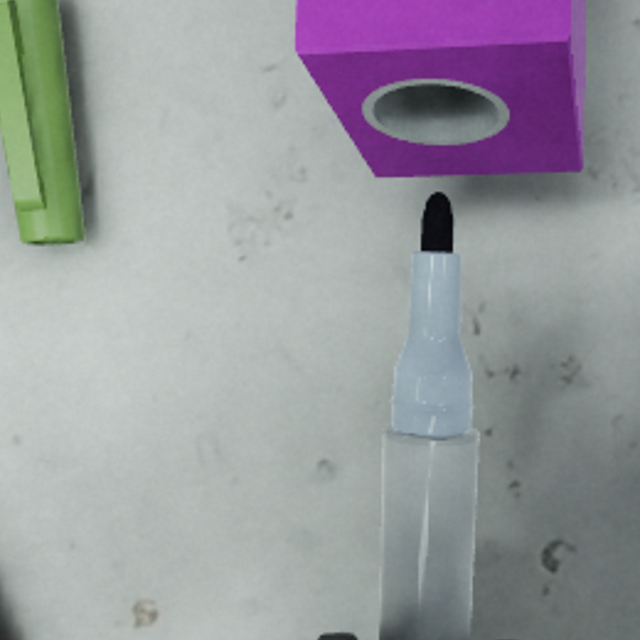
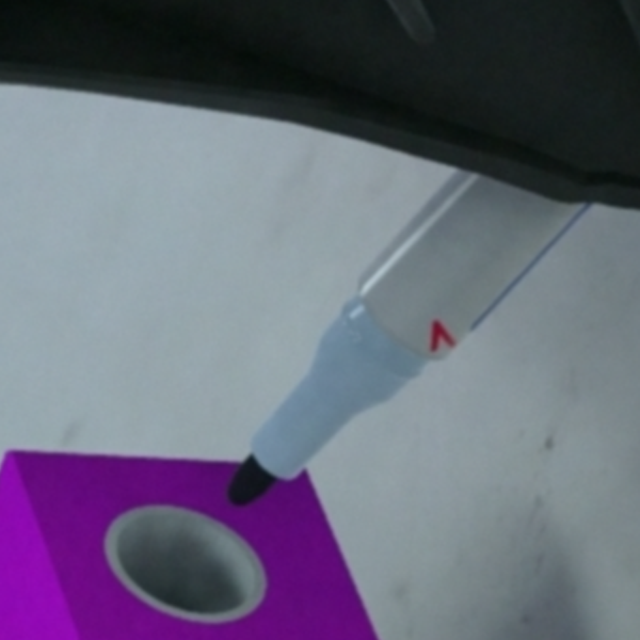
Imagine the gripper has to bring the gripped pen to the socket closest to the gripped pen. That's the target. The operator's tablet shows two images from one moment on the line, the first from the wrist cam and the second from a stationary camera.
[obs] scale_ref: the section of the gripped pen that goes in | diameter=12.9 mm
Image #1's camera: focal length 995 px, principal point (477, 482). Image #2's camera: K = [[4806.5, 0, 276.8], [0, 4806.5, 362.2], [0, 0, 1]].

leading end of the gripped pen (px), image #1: (438, 192)
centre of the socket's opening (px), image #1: (436, 114)
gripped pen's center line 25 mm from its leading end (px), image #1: (432, 385)
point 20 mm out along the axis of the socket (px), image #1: (431, 268)
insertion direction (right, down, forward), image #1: [0.02, -1.00, 0.08]
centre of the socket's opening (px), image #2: (185, 563)
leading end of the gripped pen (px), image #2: (231, 502)
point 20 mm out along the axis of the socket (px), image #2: (242, 429)
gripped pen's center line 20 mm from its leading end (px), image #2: (341, 383)
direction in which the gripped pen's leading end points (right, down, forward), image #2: [-0.60, 0.65, 0.47]
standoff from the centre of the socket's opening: 9.2 mm
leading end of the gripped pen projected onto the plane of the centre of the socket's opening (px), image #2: (205, 563)
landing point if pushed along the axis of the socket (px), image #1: (440, 122)

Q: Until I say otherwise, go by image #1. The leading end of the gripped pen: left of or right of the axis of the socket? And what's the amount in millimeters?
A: 0.6 mm right

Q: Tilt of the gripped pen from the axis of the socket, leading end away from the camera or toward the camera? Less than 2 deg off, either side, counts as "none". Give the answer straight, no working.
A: toward

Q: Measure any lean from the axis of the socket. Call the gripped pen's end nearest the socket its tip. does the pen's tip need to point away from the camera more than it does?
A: yes

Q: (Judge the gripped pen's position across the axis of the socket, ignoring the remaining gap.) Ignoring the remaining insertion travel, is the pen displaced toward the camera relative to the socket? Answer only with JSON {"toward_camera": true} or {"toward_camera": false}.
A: {"toward_camera": false}

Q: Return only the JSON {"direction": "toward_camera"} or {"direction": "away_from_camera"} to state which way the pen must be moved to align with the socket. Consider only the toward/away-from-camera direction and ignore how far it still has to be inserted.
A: {"direction": "toward_camera"}

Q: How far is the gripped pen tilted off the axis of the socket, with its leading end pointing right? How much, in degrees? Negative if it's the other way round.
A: 0
